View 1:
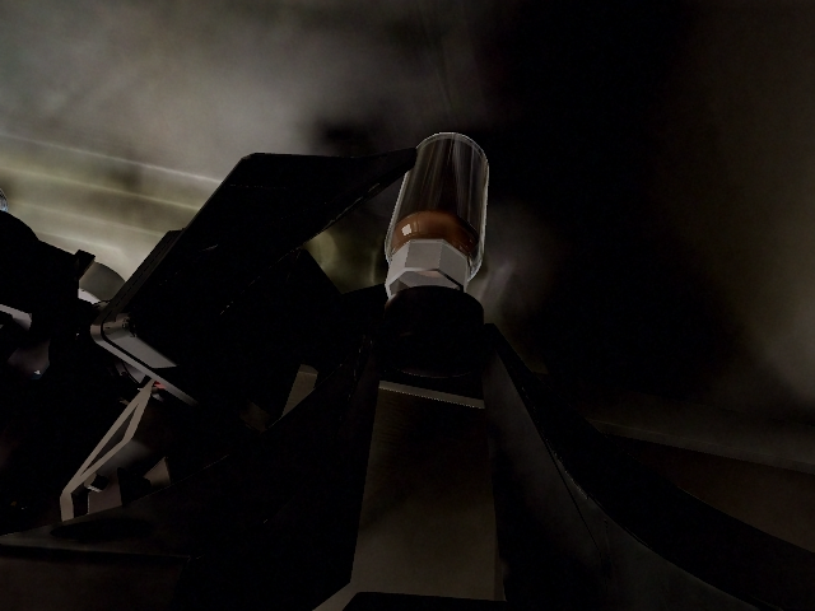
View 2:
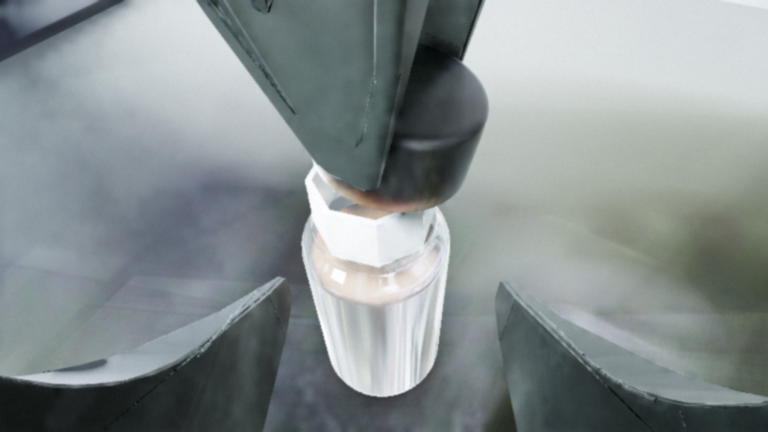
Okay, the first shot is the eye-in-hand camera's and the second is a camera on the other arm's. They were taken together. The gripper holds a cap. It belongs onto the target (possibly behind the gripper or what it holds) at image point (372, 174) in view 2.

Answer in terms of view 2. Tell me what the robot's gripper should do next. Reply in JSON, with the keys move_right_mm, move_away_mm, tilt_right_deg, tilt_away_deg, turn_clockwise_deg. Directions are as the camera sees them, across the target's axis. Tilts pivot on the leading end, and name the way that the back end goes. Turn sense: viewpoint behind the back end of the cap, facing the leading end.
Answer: {"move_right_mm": -4.4, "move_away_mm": -2.2, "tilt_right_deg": -10, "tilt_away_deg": 1, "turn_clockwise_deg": 0}

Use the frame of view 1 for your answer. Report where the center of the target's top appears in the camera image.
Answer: (425, 296)

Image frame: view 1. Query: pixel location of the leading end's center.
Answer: (434, 312)

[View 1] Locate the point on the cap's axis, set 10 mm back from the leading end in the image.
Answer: (432, 336)

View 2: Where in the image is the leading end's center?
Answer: (389, 153)

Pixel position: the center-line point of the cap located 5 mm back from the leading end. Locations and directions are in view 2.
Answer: (393, 136)

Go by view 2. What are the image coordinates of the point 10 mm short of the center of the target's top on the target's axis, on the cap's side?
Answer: (370, 141)

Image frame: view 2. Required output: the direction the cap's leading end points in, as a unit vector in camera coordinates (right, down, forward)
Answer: [-0.15, 0.64, 0.75]

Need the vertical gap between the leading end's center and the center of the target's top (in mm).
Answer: 5

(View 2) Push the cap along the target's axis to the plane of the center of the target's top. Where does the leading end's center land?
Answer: (390, 167)

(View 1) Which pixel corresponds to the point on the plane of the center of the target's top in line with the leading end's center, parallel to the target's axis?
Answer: (435, 303)

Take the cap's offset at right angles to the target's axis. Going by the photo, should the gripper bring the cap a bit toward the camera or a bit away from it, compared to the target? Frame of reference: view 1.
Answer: A bit toward the camera, 3 mm.

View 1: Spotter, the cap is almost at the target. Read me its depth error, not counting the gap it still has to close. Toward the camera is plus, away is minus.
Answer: -3 mm
